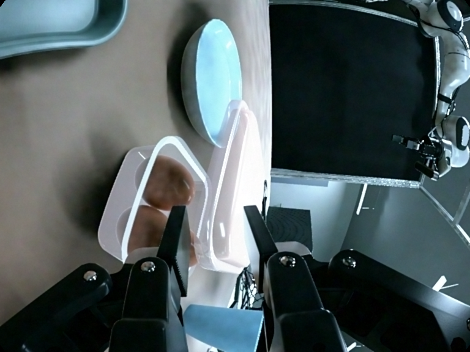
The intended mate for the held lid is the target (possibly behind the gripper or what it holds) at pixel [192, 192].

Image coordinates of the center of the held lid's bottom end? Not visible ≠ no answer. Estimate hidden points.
(235, 196)

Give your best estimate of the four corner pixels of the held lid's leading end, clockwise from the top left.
(234, 84), (254, 171), (236, 274), (183, 263)

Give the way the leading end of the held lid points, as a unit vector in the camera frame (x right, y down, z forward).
[-0.96, -0.06, 0.26]

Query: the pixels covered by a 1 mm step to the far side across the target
0.6

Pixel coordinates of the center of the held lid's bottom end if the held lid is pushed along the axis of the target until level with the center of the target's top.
(194, 191)

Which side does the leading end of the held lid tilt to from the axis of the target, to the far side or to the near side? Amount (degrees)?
0.0°

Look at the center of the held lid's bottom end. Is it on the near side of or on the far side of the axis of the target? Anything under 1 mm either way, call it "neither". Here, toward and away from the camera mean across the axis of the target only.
Far side
